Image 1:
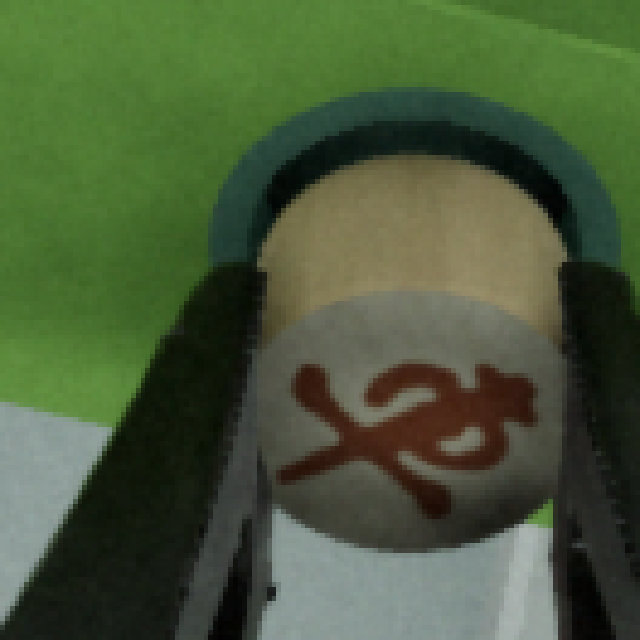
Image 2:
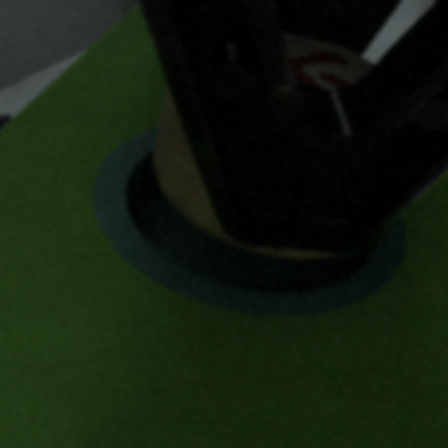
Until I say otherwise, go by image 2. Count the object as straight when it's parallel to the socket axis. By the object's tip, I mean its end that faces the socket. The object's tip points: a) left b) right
a
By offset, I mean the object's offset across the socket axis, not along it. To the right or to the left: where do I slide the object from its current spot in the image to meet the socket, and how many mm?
To the left, 0.9 mm
